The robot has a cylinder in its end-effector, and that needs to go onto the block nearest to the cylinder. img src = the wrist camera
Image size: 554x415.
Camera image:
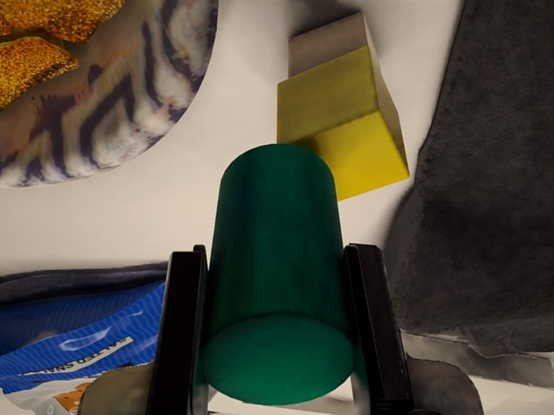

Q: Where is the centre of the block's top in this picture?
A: (345, 164)
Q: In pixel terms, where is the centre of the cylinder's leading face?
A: (277, 189)
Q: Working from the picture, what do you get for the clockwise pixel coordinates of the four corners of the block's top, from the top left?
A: (274, 147), (380, 109), (410, 180), (316, 209)
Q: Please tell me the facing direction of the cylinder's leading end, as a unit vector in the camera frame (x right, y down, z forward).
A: [-0.01, -0.64, 0.76]
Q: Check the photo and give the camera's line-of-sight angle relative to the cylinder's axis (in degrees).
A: 38°
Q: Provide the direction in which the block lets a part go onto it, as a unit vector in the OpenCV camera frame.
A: [-0.02, -0.77, 0.64]
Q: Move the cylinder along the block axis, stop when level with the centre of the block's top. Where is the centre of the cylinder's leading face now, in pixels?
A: (276, 162)
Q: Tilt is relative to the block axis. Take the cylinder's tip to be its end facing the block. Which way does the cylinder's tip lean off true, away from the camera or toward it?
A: Away
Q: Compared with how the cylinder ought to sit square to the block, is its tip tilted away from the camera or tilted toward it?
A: Away from the camera
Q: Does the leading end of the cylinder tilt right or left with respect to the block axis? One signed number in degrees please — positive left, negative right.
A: 1
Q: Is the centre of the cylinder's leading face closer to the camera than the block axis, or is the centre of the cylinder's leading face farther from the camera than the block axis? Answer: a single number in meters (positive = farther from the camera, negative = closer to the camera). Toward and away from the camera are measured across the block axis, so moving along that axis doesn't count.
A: -0.0033
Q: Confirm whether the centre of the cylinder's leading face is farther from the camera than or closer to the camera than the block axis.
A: closer
